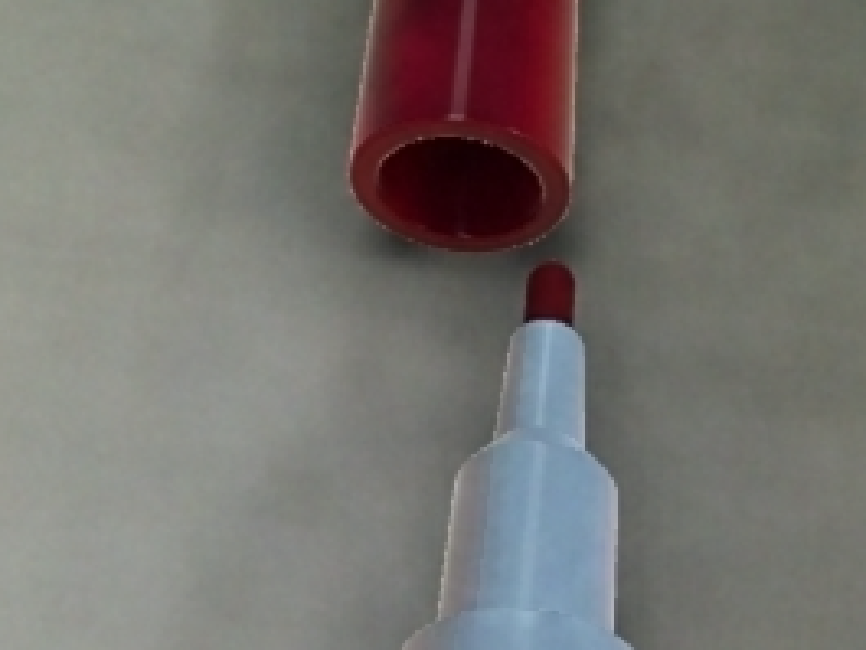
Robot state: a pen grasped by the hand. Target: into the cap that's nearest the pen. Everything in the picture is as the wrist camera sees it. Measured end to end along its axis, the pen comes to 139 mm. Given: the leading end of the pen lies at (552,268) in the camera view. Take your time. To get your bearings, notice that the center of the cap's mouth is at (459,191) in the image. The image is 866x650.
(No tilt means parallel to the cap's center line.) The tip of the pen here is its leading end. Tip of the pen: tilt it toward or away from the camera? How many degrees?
Toward, 11°

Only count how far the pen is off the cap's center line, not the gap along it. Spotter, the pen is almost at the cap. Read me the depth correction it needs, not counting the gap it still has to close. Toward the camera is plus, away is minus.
-3.1 mm

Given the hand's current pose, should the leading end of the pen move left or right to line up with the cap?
Left

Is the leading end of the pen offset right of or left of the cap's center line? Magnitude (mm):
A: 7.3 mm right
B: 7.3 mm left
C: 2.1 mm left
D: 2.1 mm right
A
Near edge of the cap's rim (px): (461,140)
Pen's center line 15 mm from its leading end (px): (540,433)
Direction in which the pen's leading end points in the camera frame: [0.05, -0.89, 0.46]
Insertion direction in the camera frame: [0.06, -0.96, 0.28]
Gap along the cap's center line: 7.8 mm
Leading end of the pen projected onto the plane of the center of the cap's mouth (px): (559,176)
